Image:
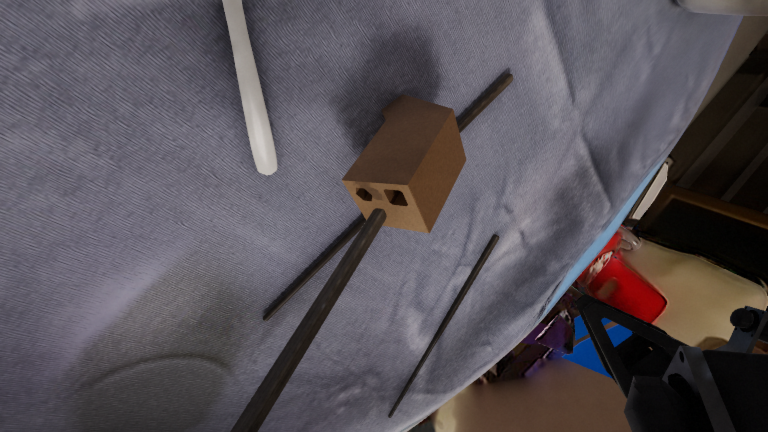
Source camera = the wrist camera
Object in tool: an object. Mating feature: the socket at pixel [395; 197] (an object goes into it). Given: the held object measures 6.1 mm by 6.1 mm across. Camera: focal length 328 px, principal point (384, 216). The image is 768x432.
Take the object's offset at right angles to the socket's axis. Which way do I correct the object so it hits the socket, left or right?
right
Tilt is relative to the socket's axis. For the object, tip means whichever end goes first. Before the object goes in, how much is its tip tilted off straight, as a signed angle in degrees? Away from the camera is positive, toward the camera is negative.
+7°
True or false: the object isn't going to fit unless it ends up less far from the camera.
True
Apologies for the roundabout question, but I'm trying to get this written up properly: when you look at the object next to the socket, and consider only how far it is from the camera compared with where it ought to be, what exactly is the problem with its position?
It's too far from the camera
